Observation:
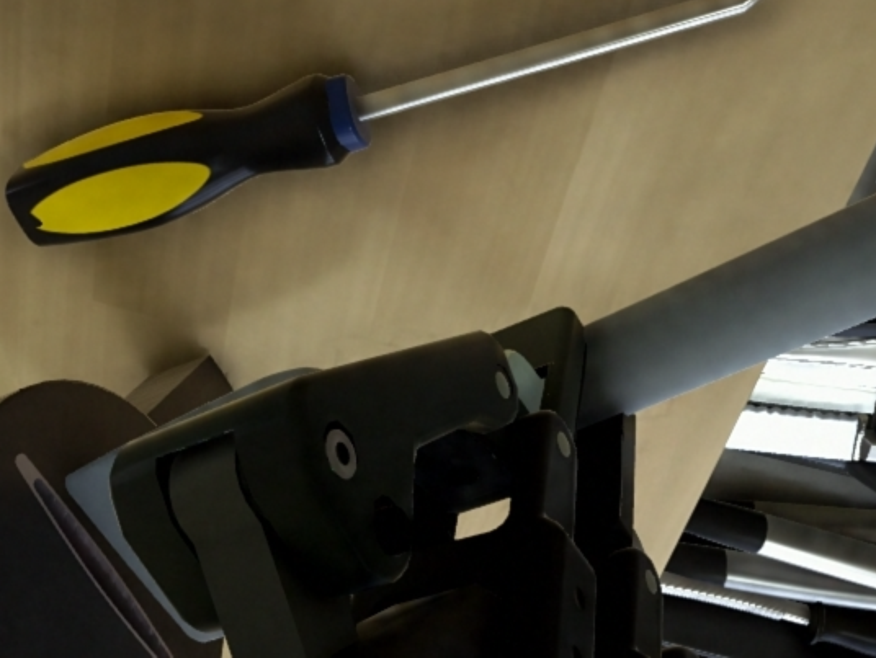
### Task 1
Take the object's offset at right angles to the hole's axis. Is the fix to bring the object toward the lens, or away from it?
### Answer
Toward the lens, 5.3 mm.
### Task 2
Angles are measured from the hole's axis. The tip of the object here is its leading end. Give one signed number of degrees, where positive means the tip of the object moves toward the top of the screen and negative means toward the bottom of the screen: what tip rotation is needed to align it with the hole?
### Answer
5
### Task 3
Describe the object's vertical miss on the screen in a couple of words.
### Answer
Too far up
